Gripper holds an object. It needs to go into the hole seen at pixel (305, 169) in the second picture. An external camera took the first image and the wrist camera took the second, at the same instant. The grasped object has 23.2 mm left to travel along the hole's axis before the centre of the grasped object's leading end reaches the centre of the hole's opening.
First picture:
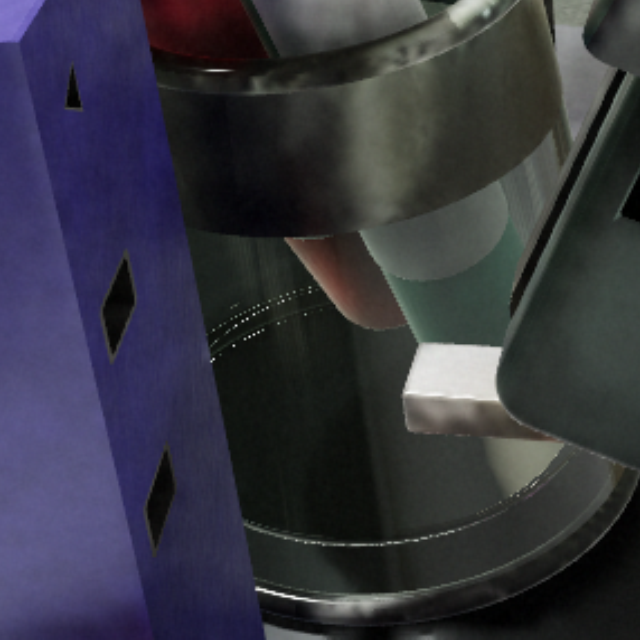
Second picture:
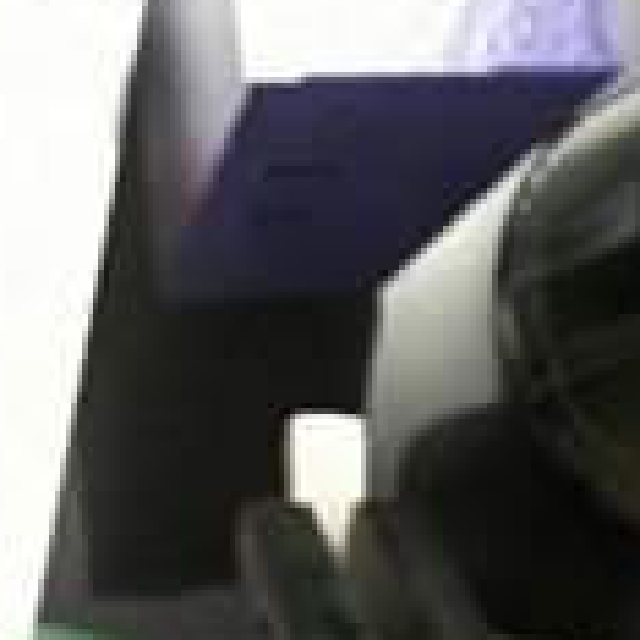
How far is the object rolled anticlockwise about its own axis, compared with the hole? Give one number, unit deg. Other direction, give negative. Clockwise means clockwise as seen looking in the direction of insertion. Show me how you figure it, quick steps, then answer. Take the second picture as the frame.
Across its leading end, its midline runs from (288, 418) to (362, 420)
Matched to the hole, that would run from (288, 418) to (362, 420)
So it's rolled about 0°
So: 0
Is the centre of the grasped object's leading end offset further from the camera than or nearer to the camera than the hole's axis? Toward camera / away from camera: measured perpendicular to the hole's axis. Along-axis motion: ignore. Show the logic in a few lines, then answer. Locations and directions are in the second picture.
The second picture: leading end at (325, 419), hole at (305, 169)
The first picture: leading end at (411, 386), hole at (119, 305)
Let g be the gap along the axis, d the offset away from the second picture's camera, and s the offset to the right in the second picture
s ≈ -0.2 mm
In the second picture it looks 24.7 mm out along the axis: 0.97 g + 0.23 d = 24.7
In the first picture it looks 6.9 mm across the axis (down is positive): 0.72 d - 0.7 s = 6.9
Solving: g = 23.2 mm, d = 9.4 mm
So: further
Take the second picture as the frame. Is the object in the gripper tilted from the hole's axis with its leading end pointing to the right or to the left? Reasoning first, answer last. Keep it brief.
Leading end at (325, 419)
10 mm back along its center line: (324, 520)
If it were straight, that would be at (333, 519)
The difference has a component of 9.0 px to the left
At about 9.98 px/mm, that's 9.0 / 9.98 = 0.9 mm
Its tail end leans asin(0.9 / 10) = 5° that way, so its leading end points to the right
So: right
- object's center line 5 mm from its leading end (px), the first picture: (472, 390)
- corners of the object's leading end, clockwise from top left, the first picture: (417, 339), (422, 378), (405, 434), (400, 394)
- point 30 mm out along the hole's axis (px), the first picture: (482, 300)
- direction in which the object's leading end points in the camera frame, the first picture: [-0.92, 0.02, 0.40]
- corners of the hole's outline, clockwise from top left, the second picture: (266, 165), (351, 161), (343, 173), (259, 177)
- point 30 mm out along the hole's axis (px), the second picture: (333, 481)
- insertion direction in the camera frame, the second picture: [-0.07, -1.00, 0.02]
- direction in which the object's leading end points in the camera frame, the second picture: [0.02, -1.00, 0.00]
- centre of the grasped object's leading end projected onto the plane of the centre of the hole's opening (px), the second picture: (305, 191)
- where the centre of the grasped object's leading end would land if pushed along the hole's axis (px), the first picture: (142, 385)
